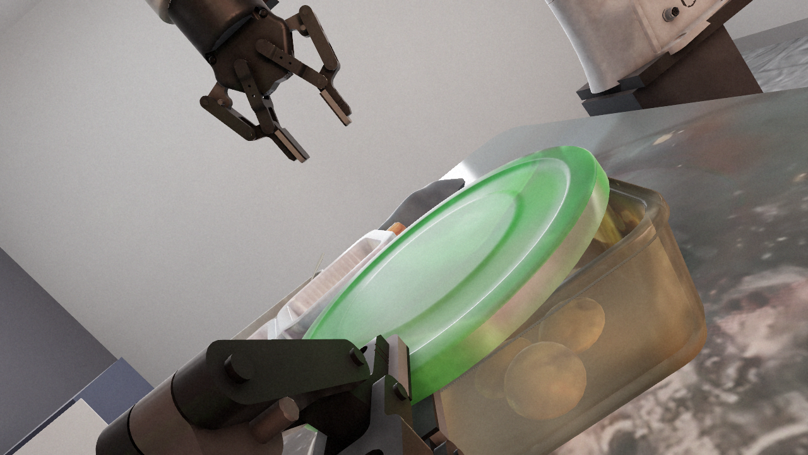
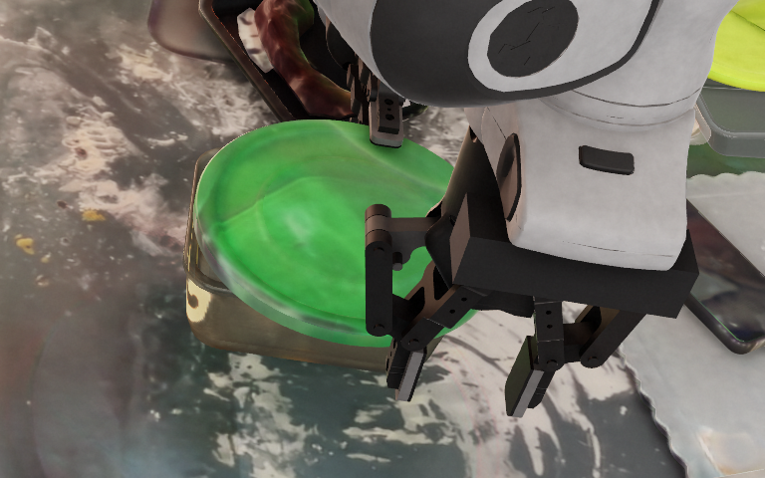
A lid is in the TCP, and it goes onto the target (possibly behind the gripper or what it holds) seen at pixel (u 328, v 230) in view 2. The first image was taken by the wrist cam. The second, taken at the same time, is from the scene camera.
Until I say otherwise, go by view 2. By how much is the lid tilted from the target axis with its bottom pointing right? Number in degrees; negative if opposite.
0
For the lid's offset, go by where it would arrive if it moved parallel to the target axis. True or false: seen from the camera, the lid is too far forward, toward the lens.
True
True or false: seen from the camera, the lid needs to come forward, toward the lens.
False
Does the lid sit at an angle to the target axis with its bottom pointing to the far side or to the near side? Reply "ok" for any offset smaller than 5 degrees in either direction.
ok
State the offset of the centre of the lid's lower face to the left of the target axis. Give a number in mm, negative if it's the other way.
-11.9
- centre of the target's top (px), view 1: (464, 282)
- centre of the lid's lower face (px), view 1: (435, 275)
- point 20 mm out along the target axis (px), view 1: (441, 254)
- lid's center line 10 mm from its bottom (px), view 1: (424, 261)
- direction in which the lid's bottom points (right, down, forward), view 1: [0.62, 0.76, 0.19]
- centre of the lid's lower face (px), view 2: (348, 231)
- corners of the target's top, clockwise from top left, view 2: (197, 140), (459, 184), (469, 327), (179, 283)
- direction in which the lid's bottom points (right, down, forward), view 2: [-0.22, 0.72, 0.66]
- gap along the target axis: 9.7 mm
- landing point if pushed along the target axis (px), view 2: (345, 242)
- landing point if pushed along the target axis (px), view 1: (446, 288)
